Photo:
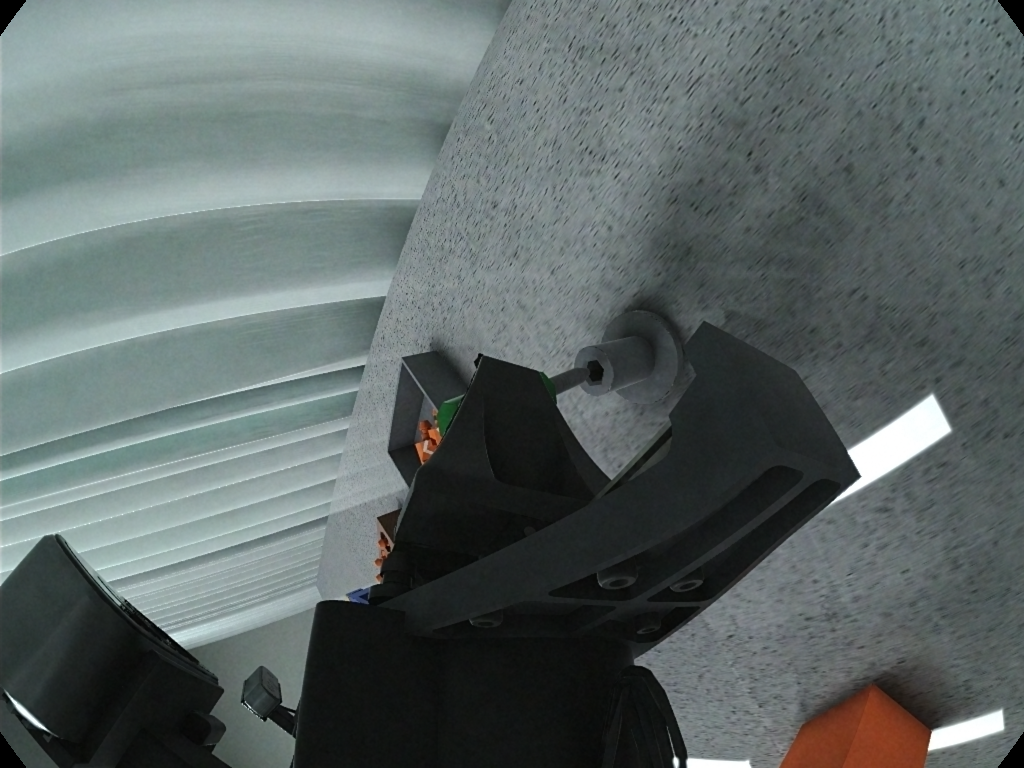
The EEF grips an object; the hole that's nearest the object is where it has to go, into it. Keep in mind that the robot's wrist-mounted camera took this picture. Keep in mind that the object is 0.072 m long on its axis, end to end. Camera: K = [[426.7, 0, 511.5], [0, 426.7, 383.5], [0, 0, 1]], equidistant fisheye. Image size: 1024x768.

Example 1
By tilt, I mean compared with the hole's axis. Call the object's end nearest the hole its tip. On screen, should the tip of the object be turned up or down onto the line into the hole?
down
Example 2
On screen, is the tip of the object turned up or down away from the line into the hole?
up
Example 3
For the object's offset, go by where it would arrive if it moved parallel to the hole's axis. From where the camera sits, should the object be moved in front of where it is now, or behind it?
behind
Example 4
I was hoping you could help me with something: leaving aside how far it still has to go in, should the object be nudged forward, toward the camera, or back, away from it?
back
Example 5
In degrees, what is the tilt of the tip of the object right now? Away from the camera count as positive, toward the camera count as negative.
+6°
